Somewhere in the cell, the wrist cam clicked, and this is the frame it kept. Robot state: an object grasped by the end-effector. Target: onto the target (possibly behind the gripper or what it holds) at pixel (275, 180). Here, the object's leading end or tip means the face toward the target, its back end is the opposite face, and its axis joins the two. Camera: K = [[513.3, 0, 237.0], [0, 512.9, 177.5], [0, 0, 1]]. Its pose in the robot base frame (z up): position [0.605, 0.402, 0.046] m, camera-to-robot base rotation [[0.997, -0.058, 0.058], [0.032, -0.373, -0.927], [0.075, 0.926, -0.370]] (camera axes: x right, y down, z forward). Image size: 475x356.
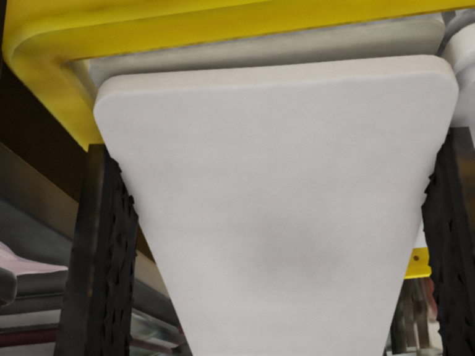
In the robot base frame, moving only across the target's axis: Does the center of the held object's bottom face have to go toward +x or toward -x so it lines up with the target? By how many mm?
1 mm +x
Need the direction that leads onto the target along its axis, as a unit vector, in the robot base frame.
[0.00, 0.00, -1.00]
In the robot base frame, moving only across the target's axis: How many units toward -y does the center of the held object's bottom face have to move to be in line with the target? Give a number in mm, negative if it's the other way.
-3
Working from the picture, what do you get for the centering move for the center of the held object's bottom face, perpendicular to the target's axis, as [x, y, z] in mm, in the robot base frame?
[0.8, 3.2, 0.0]
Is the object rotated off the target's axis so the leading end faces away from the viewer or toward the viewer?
Away
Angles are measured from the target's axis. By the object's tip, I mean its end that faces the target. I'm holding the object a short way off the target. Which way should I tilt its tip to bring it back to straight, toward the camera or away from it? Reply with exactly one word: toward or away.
toward
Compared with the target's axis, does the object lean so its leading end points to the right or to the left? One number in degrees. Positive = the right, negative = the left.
3
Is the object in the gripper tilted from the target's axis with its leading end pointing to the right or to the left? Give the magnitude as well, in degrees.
3° right
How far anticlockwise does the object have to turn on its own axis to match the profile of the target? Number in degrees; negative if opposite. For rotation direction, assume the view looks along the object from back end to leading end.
1
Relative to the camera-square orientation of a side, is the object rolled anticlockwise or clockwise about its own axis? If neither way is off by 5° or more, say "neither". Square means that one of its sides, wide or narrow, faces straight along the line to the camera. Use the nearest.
neither
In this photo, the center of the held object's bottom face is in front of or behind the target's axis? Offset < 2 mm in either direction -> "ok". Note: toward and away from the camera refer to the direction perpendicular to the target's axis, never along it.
Behind
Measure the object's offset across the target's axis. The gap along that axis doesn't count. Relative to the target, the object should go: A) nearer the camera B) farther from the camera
A
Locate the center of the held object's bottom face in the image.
(281, 268)
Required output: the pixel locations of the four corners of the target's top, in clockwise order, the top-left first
(76, 63), (456, 15), (360, 230), (203, 246)
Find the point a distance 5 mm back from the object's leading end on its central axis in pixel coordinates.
(281, 282)
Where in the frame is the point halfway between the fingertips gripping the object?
(274, 160)
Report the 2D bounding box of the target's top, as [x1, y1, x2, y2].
[76, 15, 456, 246]
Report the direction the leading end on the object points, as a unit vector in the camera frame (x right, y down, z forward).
[0.02, -0.76, 0.65]
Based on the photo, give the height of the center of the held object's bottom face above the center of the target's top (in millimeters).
29
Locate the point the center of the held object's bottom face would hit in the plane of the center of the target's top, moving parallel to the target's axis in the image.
(271, 184)
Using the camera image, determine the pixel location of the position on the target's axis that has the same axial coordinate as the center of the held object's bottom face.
(284, 266)
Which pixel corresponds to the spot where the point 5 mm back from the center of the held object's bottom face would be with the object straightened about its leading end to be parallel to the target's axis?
(282, 284)
